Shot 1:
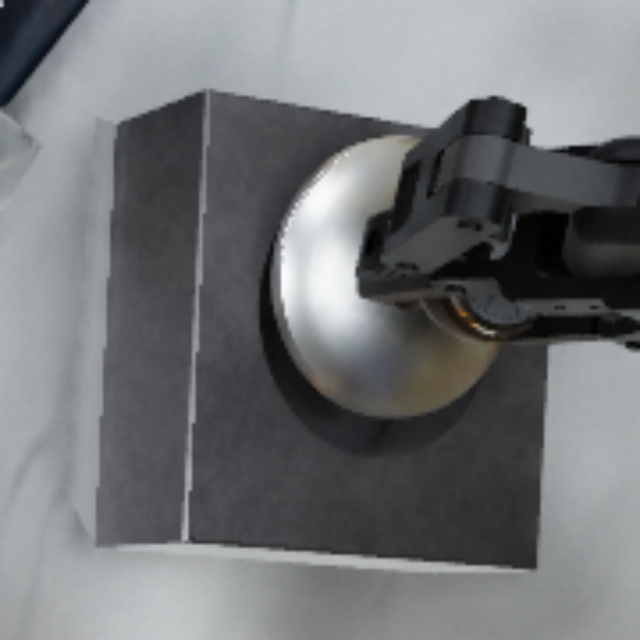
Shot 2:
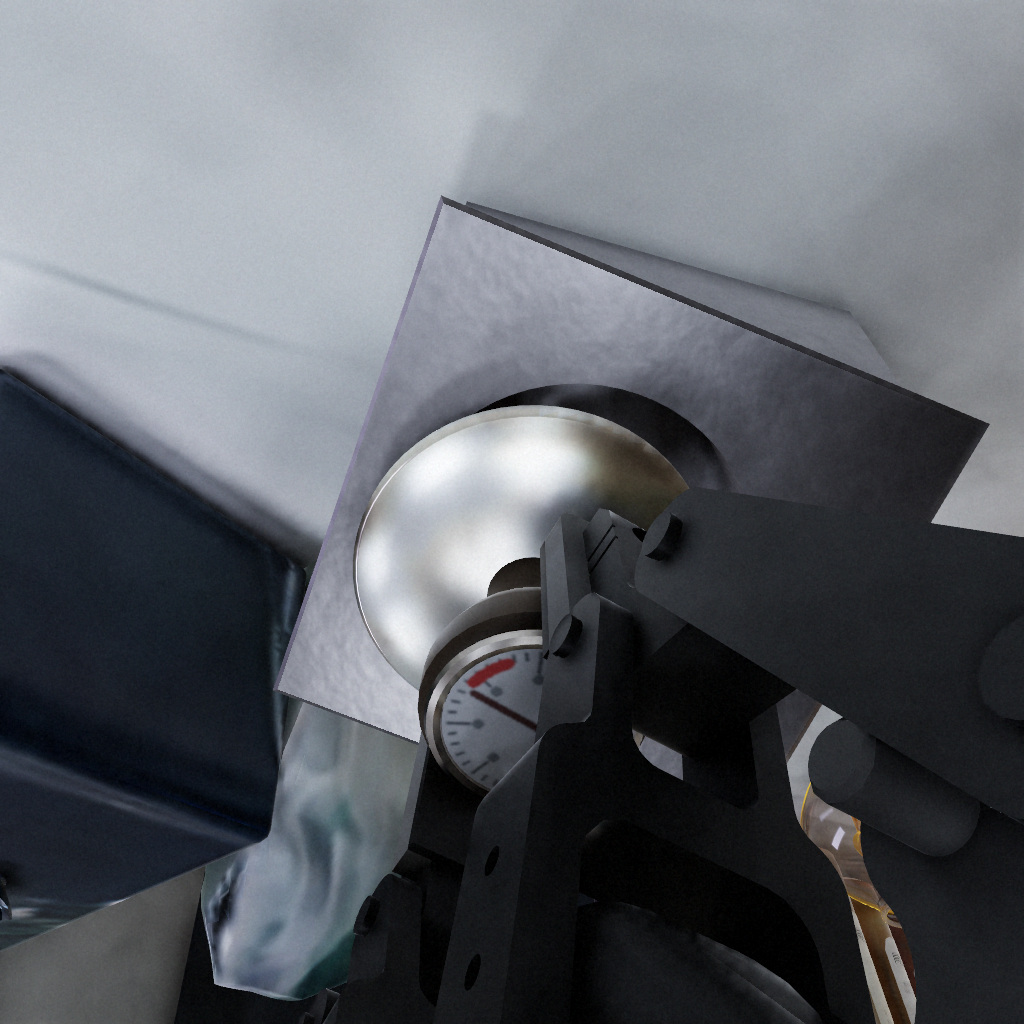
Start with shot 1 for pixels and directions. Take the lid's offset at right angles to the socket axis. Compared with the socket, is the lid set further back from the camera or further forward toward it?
Further forward
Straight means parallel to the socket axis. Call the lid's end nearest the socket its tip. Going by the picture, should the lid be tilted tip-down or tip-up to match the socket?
tip-down
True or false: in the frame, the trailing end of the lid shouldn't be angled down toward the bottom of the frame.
True
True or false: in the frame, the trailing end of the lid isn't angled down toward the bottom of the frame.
False
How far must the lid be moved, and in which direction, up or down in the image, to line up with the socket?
8.5 mm down
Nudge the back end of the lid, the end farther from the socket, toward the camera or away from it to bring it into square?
Away from it
